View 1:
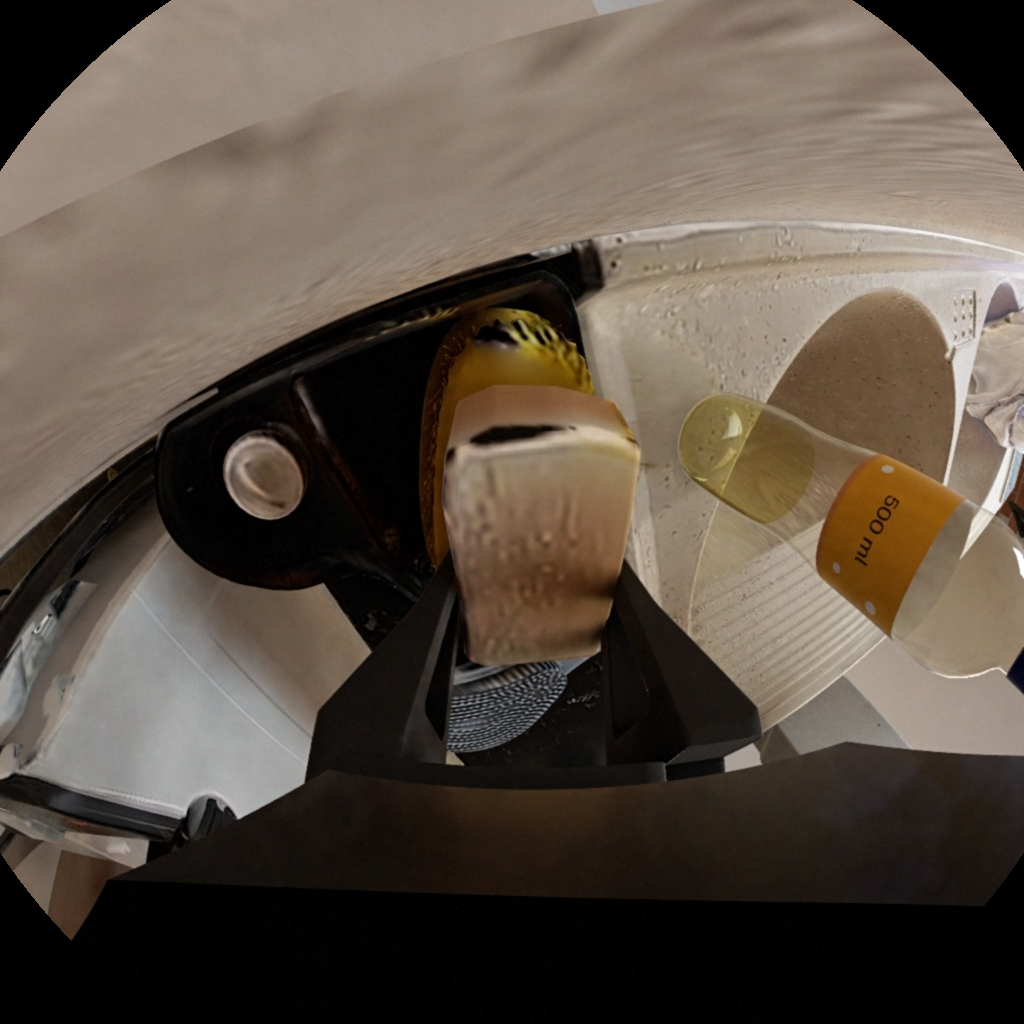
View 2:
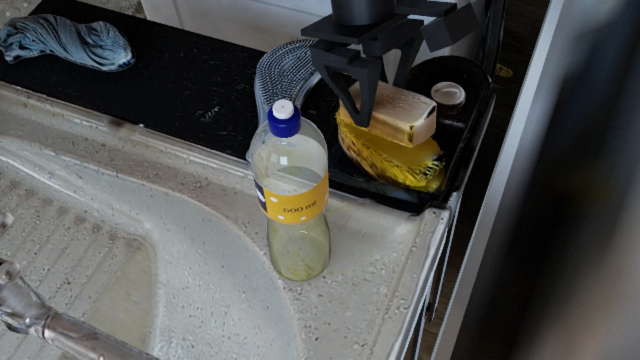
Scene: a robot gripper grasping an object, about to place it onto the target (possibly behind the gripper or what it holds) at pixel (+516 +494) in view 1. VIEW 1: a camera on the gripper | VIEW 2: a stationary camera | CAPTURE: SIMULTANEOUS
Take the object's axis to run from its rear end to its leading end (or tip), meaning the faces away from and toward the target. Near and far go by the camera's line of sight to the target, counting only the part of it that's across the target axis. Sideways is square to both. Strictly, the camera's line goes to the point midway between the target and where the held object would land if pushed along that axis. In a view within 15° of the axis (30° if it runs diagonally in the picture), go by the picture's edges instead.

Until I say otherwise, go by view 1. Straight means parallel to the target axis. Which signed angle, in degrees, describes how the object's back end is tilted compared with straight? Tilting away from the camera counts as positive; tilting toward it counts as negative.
+3.2°
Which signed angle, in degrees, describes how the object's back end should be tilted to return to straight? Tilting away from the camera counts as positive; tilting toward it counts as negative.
-3.2°
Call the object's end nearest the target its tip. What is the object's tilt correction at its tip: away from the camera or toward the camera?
The tip needs 3.2° away from the camera.
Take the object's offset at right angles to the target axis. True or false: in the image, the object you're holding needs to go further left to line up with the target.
True
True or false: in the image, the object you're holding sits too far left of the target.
False
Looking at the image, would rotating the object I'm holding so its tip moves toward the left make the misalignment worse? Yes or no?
No
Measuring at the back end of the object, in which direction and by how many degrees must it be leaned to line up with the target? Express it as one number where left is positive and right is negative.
-18.1°
